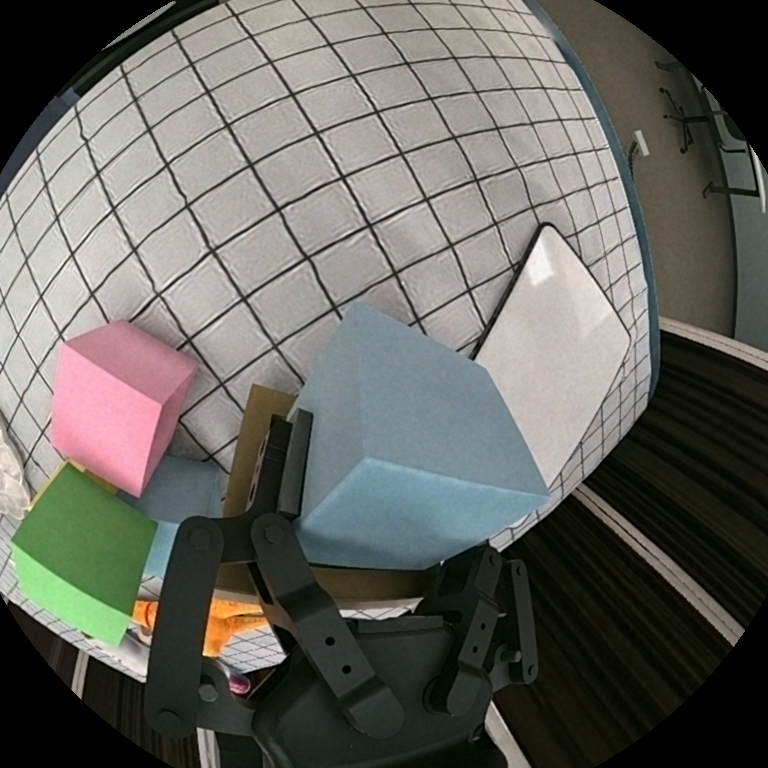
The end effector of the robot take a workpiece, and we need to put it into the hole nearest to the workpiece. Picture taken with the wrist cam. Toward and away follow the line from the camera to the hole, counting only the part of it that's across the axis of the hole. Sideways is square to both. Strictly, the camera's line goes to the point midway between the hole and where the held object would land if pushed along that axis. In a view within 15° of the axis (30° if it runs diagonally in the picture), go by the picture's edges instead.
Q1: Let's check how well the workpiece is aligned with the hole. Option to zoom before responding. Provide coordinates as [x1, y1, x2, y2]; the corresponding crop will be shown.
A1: [130, 340, 500, 710]
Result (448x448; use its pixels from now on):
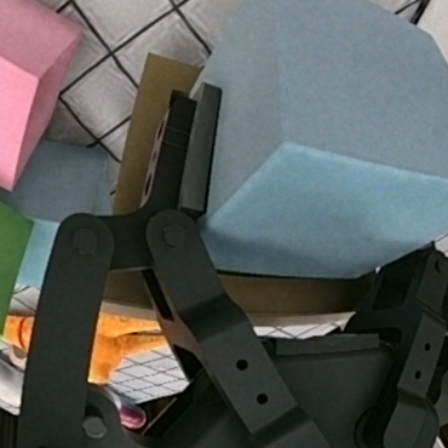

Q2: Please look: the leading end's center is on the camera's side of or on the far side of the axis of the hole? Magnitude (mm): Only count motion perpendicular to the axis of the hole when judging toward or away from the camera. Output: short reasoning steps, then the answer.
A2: Leading end at [267, 188], hole at [254, 184]
Gap along the axis ≈ 5.5 mm
Pushed straight in, it lands at [262, 193]
Its miss has a component of 2.3 px towards the camera
Scale that way ≈ 2.05 px/mm
Offset = 2.3 / 2.05 = 1.1 mm
Final answer: Camera's side, 1.1 mm

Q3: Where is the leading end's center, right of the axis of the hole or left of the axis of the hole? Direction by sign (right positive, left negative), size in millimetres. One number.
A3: 4.6

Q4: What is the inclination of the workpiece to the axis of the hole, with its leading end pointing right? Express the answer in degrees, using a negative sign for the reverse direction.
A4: -2

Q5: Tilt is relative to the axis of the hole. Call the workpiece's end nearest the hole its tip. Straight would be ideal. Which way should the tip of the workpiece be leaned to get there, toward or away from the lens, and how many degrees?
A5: Away from the lens, 4°

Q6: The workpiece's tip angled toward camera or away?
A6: toward

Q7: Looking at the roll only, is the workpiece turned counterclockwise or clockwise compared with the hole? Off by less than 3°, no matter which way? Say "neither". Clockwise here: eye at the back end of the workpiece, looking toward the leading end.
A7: neither

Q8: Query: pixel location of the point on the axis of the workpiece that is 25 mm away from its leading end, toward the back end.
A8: [301, 155]

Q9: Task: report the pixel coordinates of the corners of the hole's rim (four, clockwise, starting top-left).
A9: [171, 88], [323, 126], [350, 277], [149, 266]

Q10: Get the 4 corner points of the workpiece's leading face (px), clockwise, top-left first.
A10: [189, 92], [330, 137], [355, 280], [168, 262]

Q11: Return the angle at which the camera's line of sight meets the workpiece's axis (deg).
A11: 39°

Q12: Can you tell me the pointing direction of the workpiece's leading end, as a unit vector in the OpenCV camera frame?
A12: [-0.52, 0.68, 0.51]

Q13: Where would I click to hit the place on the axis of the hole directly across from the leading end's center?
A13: [260, 178]
